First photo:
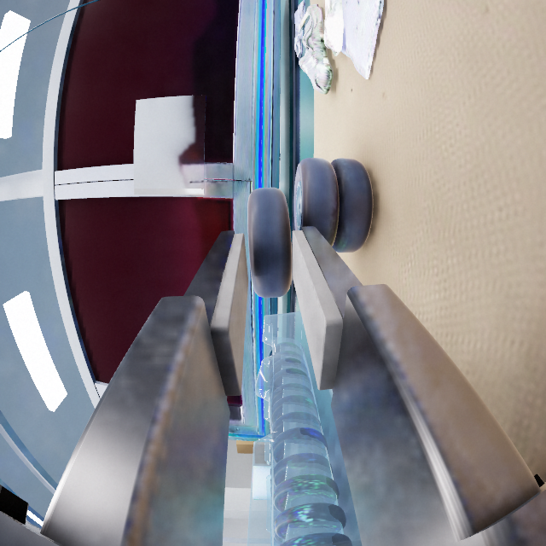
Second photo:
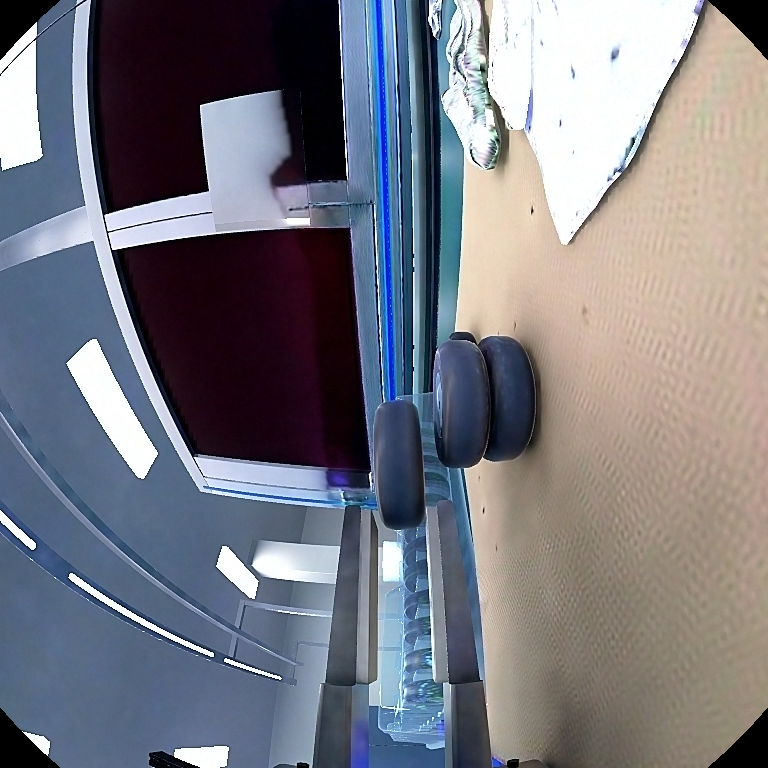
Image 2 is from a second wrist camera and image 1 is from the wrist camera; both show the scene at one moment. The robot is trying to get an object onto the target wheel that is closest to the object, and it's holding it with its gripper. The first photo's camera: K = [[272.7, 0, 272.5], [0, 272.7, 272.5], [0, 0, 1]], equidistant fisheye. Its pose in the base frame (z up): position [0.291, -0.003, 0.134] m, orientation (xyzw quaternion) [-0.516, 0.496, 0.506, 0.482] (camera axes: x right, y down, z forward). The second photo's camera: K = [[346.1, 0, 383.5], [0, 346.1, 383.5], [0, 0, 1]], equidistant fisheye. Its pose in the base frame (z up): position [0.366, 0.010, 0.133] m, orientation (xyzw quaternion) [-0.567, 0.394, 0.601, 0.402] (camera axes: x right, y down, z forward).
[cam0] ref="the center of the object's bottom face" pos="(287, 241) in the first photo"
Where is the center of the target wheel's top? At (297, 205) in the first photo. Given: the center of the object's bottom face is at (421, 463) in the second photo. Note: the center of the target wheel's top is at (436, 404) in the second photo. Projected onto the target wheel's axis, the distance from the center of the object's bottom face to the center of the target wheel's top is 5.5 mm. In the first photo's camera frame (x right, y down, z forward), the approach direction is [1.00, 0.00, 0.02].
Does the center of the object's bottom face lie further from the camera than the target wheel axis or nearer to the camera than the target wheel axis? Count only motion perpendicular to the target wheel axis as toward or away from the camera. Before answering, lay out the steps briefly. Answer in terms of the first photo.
The first photo: leading end at (287, 241), target wheel at (297, 205)
The second photo: leading end at (421, 463), target wheel at (436, 404)
Let g be the gap along the axis, d the offset away from the first photo's camera, and s the offset downward in the first photo
s ≈ 15.4 mm
In the first photo it looks 3.9 mm out along the axis: 0.99 g + 0.11 d - 0.01 s = 3.9
In the second photo it looks 19.9 mm across the axis (down is positive): -0.54 d + 0.84 s = 19.9
Solving: g = 5.5 mm, d = -12.9 mm
Final answer: nearer
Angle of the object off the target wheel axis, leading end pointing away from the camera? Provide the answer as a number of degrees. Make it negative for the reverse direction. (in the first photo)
1
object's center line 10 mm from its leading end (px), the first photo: (262, 243)
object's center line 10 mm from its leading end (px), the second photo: (392, 465)
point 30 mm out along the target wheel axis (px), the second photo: (349, 405)
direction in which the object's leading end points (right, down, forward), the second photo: [1.00, -0.07, -0.06]
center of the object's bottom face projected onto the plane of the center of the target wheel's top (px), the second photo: (438, 463)
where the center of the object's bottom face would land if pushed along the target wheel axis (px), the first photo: (300, 241)
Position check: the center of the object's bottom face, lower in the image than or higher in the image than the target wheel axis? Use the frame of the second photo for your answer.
lower
